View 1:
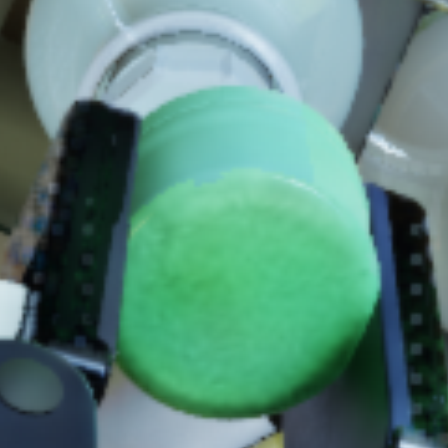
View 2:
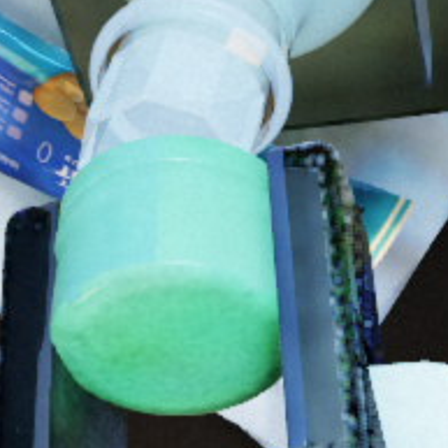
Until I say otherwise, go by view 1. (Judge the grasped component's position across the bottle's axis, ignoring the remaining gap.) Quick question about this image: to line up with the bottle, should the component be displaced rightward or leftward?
It should be displaced leftward.
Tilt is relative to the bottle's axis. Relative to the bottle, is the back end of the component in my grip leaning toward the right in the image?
Yes
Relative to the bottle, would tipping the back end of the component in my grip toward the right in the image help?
No
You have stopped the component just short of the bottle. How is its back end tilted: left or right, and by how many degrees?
Right, 3°
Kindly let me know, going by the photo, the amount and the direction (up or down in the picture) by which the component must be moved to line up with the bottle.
Up, 1 mm
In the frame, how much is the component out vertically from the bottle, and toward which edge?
1 mm, toward the bottom edge
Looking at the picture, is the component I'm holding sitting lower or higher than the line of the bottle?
lower
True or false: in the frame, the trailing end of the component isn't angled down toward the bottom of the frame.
False
